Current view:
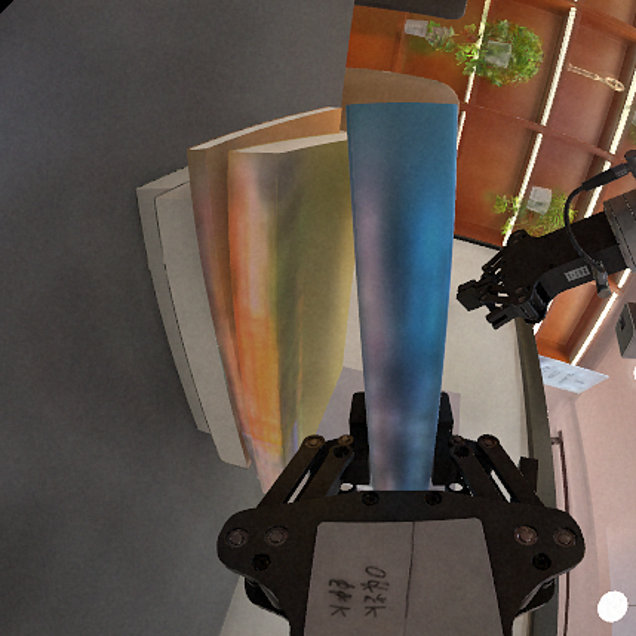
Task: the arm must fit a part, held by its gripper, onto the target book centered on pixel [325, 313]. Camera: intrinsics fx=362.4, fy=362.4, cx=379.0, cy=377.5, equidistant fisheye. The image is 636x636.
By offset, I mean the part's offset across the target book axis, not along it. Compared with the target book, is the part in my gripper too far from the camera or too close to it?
It's too close to the camera.

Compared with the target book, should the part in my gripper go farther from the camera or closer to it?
It should go farther from the camera.

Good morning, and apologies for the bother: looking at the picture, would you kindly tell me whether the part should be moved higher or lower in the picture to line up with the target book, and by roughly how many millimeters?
Higher, by 16.7 mm

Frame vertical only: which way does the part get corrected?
Toward the top

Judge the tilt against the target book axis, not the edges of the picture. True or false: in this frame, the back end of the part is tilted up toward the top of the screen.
True

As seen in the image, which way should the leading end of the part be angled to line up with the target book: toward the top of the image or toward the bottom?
top

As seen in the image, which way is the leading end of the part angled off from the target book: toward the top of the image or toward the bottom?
bottom
